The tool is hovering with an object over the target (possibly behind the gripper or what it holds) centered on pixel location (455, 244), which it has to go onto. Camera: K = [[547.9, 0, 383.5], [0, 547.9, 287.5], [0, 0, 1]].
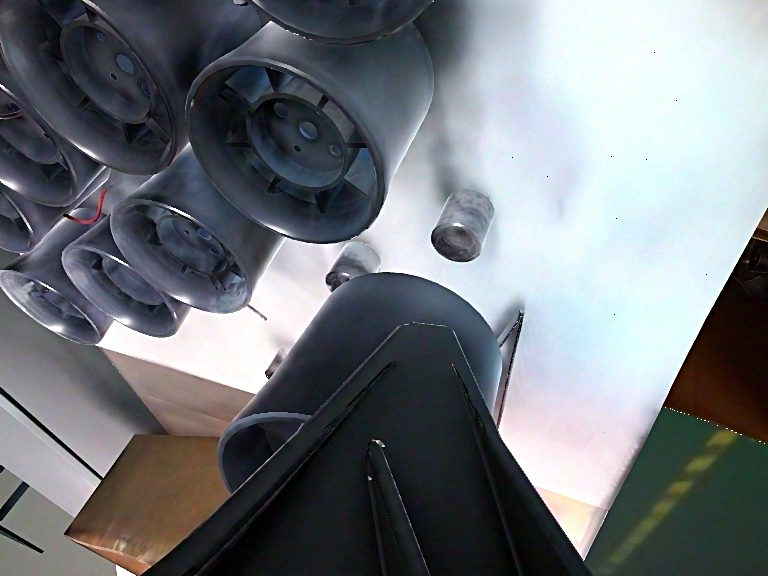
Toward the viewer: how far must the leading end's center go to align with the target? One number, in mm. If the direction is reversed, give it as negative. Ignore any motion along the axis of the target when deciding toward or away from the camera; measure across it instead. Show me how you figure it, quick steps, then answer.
Leading end at (406, 349), target at (455, 244)
Gap along the axis ≈ 49.4 mm
Pushed straight on, it lands at (456, 233)
Its miss has a component of 10.0 px toward the viewer
Scale that way ≈ 2.14 px/mm
Offset = 10.0 / 2.14 = 4.7 mm
=> -4.7
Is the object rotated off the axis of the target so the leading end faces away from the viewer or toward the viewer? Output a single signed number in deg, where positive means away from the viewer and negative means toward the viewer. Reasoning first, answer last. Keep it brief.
Leading end at (406, 349)
10 mm back along its center line: (395, 375)
If it were straight, that would be at (394, 379)
The difference has a component of 3.6 px toward the viewer
At about 1.89 px/mm, that's 3.6 / 1.89 = 1.9 mm
Its rear end leans asin(1.9 / 10) = 11° that way, so its leading end points away from the viewer
=> +11
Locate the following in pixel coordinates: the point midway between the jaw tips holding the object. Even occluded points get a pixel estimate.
(348, 399)
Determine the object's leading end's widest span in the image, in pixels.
191
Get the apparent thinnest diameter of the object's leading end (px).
132
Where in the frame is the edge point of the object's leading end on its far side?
(384, 404)
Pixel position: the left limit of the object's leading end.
(321, 312)
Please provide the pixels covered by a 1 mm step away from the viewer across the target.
2.1
